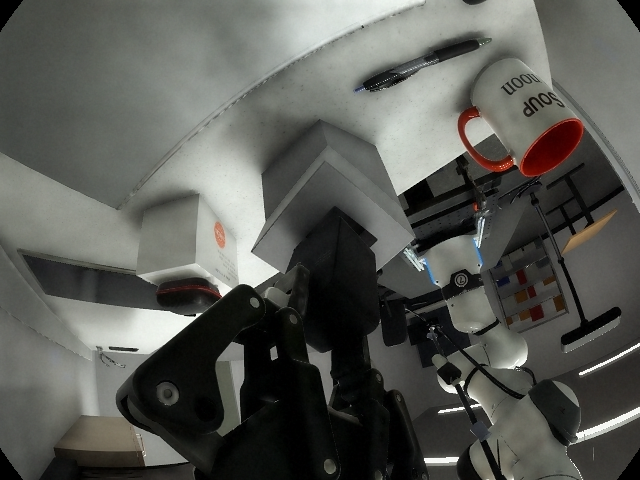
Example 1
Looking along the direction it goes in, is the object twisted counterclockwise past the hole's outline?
No.
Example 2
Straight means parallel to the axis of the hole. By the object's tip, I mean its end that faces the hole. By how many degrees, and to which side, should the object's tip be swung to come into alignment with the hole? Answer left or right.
3 degrees, left
